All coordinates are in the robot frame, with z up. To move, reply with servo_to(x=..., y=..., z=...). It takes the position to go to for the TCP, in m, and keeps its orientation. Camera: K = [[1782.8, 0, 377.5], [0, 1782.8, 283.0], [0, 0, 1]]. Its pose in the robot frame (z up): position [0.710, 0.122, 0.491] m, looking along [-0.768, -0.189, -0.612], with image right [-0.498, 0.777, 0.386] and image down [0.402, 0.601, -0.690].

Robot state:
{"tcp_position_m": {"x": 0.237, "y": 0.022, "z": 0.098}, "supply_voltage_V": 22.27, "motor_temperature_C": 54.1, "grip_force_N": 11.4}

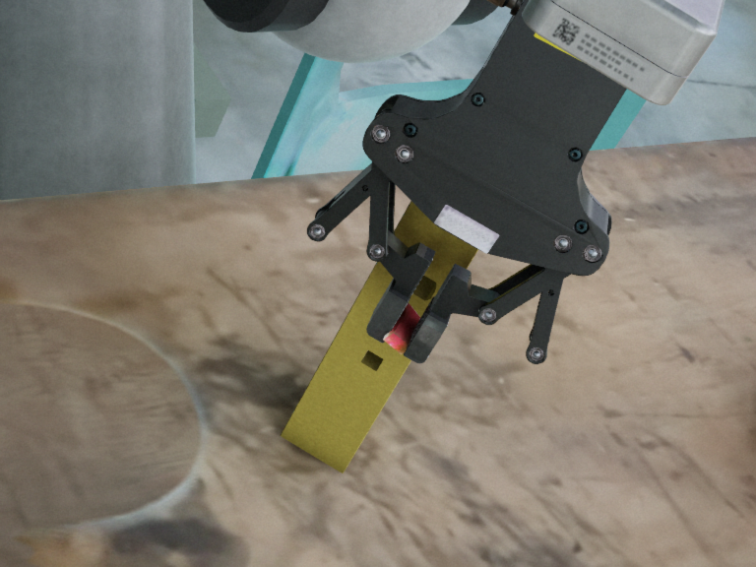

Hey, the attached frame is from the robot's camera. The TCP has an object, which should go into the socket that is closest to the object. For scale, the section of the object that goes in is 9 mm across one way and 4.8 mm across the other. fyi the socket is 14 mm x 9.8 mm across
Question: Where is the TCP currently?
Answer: {"x": 0.237, "y": 0.022, "z": 0.098}
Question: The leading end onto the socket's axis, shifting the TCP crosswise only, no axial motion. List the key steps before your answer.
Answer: Now at {"x": 0.237, "y": 0.022, "z": 0.098}
Move by {"x": 0.001, "y": -0.003, "z": 0.000}
x: 0.237 + 0.001 = 0.238
y: 0.022 - 0.003 = 0.019
z: 0.098 + 0.000 = 0.098
Answer: servo_to(x=0.238, y=0.019, z=0.098)
